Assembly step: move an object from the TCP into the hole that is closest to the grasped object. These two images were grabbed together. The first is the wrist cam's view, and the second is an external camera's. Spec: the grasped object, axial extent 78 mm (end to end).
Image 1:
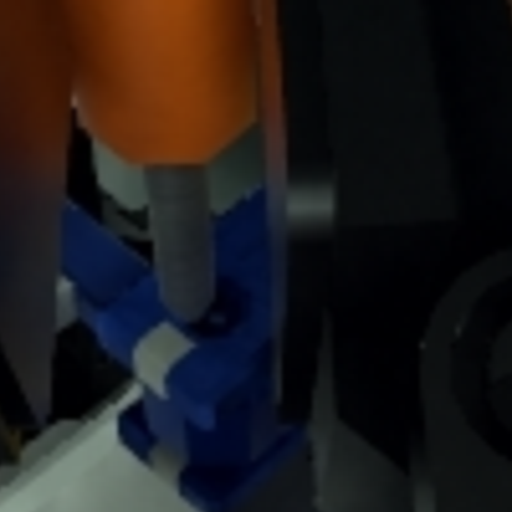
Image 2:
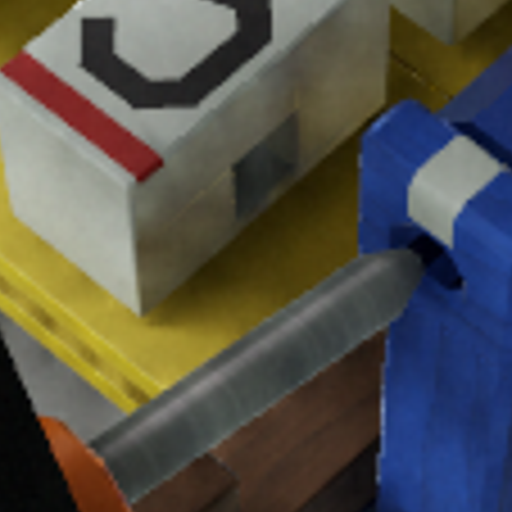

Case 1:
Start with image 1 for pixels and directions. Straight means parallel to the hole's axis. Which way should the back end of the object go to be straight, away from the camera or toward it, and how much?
Away from the camera, 6 degrees.
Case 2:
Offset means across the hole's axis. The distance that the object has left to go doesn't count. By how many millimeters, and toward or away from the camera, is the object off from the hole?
2 mm toward the camera.
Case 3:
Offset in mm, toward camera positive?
2 mm
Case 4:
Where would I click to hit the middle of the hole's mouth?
[212, 307]
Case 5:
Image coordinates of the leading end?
[189, 310]
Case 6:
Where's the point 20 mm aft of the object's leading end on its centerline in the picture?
[179, 206]
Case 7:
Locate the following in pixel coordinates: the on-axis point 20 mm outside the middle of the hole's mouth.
[204, 187]
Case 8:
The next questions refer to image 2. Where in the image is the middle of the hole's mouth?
[427, 265]
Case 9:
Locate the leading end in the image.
[414, 261]
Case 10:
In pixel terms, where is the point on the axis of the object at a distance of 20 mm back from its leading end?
[233, 387]
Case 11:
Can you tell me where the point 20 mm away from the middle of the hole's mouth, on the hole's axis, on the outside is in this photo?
[263, 412]
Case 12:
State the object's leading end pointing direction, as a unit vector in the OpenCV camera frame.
[0.77, -0.57, 0.29]
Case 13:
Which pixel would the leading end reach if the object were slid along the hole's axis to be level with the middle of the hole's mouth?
[431, 246]
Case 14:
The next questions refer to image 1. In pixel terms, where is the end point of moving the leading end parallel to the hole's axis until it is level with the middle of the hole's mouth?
[190, 322]
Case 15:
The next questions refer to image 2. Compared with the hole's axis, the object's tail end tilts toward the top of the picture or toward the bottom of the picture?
up
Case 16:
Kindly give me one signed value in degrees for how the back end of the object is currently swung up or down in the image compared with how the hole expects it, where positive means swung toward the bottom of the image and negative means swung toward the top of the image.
-6°
